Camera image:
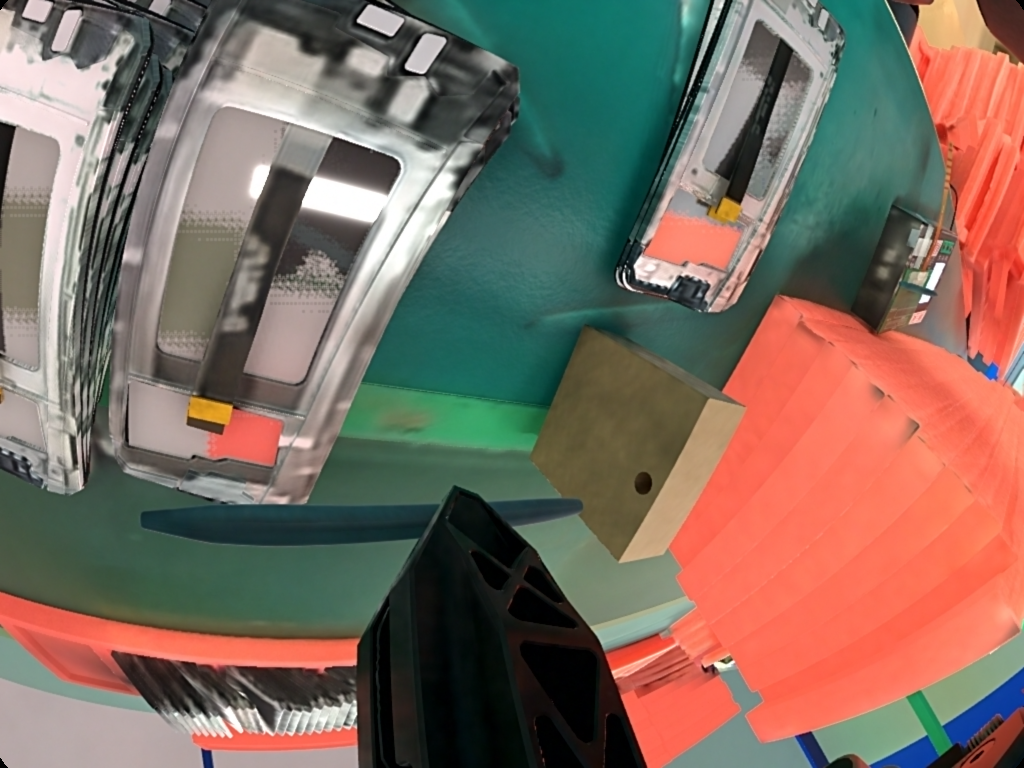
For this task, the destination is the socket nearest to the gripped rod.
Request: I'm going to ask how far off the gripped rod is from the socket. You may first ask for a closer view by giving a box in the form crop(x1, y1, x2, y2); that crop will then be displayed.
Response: crop(460, 410, 700, 650)
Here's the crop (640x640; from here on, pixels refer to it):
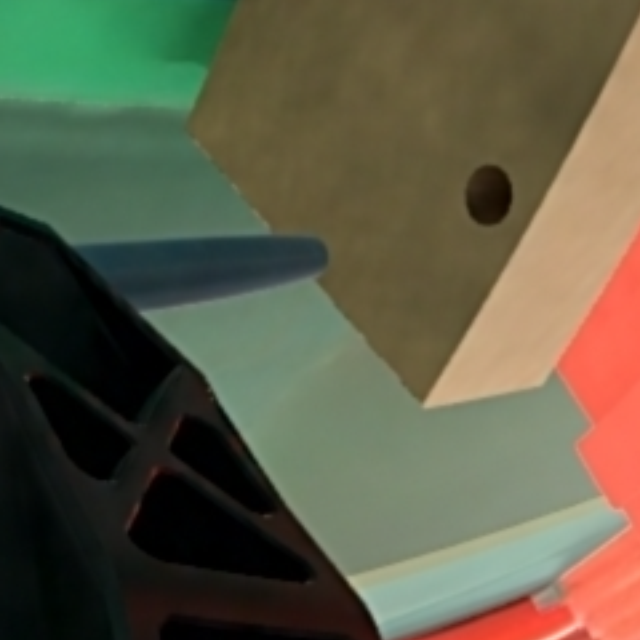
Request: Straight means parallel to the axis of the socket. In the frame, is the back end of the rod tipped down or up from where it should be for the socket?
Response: down
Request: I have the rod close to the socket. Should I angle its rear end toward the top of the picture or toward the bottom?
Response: Top
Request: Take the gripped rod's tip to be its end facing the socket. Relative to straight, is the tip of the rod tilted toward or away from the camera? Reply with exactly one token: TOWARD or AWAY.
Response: AWAY
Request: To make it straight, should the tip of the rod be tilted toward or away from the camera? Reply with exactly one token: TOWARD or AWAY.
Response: TOWARD
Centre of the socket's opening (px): x=488, y=195
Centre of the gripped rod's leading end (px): x=313, y=256
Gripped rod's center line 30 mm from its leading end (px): x=159, y=274
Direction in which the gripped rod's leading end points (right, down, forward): [0.60, 0.17, 0.78]
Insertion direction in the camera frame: [0.84, 0.15, 0.53]
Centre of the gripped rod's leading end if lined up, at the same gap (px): x=308, y=195
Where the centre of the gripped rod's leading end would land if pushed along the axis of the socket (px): x=494, y=247
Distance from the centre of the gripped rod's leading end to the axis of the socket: 7 mm
